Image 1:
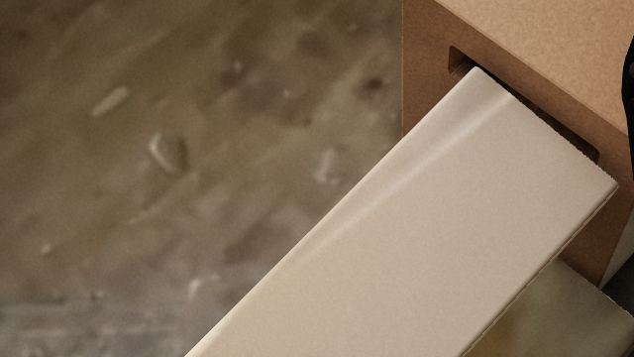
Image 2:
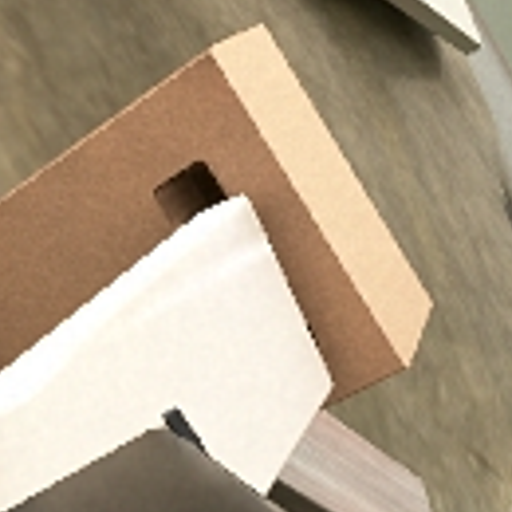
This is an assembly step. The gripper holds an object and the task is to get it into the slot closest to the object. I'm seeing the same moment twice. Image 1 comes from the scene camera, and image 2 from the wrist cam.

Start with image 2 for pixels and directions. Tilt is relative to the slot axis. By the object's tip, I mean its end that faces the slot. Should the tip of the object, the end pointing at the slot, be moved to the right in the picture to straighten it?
No

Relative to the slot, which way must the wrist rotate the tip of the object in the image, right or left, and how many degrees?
Left, 3 degrees

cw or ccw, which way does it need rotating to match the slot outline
ccw

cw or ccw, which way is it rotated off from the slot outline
cw

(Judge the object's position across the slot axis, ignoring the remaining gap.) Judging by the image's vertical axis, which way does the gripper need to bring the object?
Up

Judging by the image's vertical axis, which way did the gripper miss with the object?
Down

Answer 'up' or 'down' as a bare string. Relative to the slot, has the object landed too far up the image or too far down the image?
down

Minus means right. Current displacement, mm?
-8 mm

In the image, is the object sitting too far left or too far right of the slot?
Right

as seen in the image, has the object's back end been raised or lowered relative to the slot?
it's been lowered.

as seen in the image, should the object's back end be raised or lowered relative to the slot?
it should be raised.
